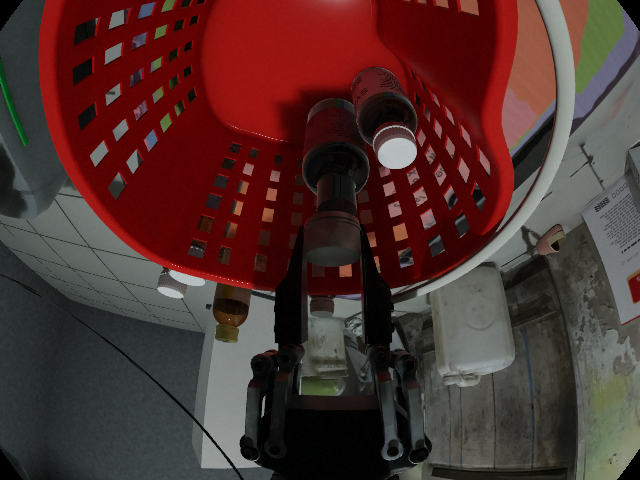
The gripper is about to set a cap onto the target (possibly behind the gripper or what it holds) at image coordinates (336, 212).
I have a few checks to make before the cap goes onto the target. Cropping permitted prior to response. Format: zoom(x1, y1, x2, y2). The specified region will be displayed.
zoom(280, 170, 380, 270)
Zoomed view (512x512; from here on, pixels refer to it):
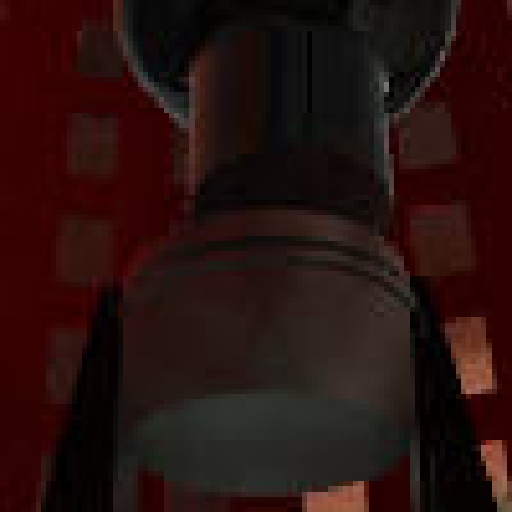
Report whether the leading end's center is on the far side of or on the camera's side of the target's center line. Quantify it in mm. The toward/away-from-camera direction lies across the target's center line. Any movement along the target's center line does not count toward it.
far side, 2 mm
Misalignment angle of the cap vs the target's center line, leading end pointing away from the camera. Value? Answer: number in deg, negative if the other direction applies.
-8
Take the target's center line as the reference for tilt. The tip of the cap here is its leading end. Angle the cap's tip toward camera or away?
away
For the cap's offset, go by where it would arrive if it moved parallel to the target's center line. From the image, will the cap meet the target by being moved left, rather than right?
No
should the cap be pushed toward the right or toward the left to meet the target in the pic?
toward the right
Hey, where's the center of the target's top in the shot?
(290, 216)
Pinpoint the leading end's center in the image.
(266, 278)
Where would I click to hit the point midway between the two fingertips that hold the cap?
(266, 282)
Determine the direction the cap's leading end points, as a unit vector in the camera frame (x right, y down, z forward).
[0.01, -0.90, 0.43]
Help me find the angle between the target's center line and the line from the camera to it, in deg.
51 degrees
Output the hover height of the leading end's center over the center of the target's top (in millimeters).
7 mm
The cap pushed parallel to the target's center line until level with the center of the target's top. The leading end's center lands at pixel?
(266, 225)
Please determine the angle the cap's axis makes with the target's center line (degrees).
8 degrees
